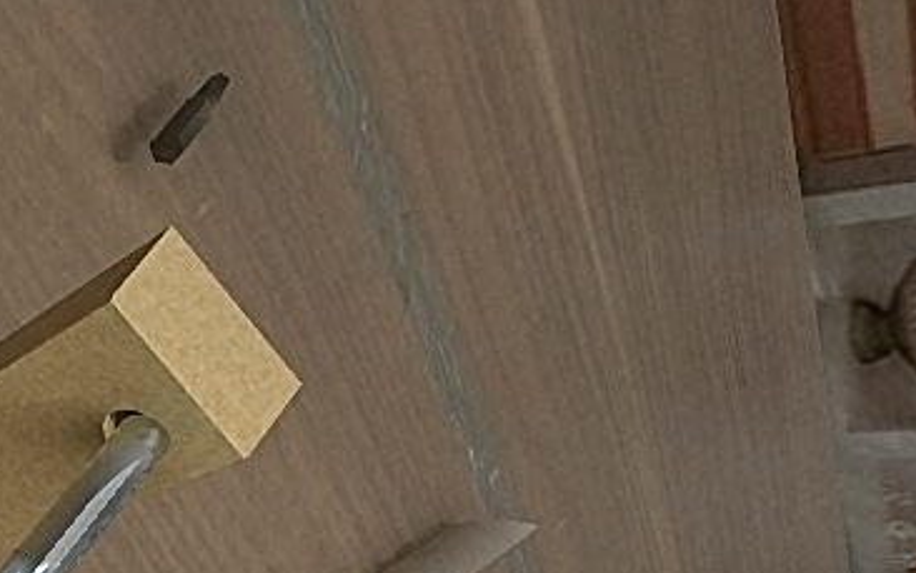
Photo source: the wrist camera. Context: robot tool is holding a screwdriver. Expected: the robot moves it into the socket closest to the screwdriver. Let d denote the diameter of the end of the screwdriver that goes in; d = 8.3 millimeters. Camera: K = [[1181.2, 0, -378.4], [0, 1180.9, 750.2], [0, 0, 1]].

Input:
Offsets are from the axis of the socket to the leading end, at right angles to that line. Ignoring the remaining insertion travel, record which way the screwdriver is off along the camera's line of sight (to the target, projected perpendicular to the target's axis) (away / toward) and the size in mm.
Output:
Toward, 3.6 mm
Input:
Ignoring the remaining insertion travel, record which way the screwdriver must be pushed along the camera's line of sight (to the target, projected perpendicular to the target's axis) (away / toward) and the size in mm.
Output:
Away, 3.6 mm
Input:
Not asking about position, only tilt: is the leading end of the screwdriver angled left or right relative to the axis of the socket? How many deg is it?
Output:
Right, 0.8°
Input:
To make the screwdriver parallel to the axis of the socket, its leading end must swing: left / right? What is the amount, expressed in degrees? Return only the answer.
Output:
Left, 0.8°
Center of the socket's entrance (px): (132, 434)
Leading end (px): (145, 436)
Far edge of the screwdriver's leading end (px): (133, 451)
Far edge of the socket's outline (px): (119, 452)
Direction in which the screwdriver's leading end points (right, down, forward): [0.64, -0.72, 0.27]
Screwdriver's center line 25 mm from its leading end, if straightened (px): (60, 544)
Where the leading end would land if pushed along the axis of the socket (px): (152, 427)
